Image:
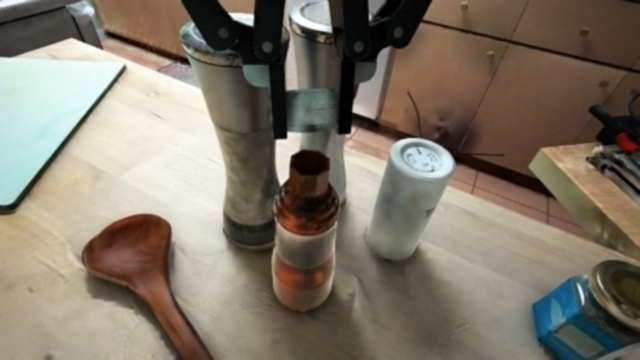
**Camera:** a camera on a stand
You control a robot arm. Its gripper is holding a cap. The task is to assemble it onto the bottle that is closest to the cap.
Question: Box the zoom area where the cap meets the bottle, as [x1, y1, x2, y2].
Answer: [240, 70, 370, 200]
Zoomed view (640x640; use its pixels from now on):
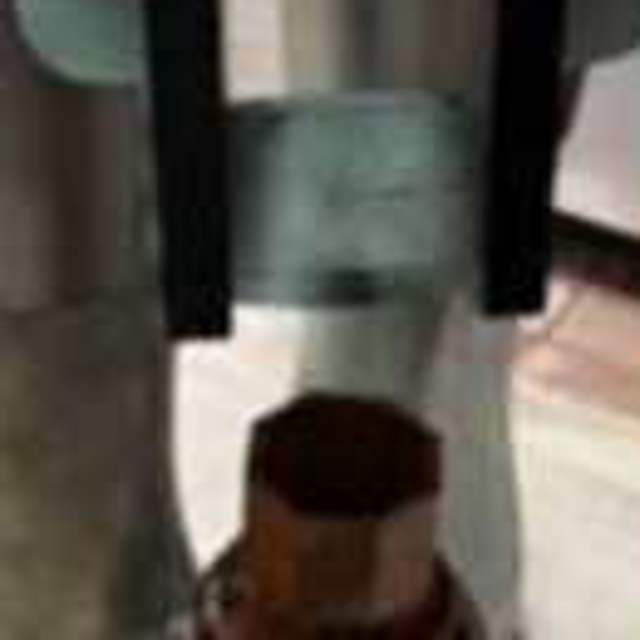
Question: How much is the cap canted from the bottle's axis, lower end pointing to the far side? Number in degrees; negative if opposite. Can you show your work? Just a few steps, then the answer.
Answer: If it were straight, the cap would be seen about 54° from end-on
It's seen about 82° from end-on
Its upper end leans 82 - 54 = 28° to the far side, so its lower end points to the near side
Answer: -28
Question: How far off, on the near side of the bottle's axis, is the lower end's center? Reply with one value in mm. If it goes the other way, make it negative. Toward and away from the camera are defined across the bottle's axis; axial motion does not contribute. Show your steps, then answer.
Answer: Lower end at (347,288), bottle at (344,455)
Gap along the axis ≈ 20.6 mm
Pushed straight on, it lands at (338,430)
Its miss has a component of 24.5 px to the far side
Scale that way ≈ 5.65 px/mm
Offset = 24.5 / 5.65 = 4.3 mm
Answer: -4.3
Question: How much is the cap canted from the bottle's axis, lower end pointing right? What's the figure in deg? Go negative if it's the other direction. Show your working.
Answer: Lower end at (347,288)
20 mm back along its center line: (341,99)
If it were straight, that would be at (358,127)
The difference has a component of 19.4 px left
At about 9.69 px/mm, that's 19.4 / 9.69 = 2.0 mm
Its upper end leans asin(2.0 / 20) = 6° that way, so its lower end points right
Answer: 6
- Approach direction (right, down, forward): [-0.07, 0.70, 0.71]
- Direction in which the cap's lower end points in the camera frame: [0.02, 0.95, 0.30]
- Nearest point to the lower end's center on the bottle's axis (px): (354,313)
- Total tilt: 28 degrees
